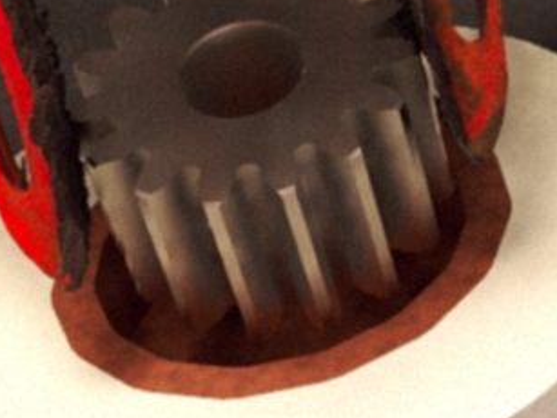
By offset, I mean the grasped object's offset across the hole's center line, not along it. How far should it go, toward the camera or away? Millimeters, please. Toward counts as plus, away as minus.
-1.0 mm

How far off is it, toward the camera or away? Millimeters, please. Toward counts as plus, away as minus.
+1.0 mm

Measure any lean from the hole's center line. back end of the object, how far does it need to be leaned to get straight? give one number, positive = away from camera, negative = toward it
+11°

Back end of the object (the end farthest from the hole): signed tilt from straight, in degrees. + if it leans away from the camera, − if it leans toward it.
-11°

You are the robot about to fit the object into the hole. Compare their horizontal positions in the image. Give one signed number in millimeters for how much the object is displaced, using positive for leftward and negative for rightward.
-1.8 mm

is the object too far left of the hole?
no
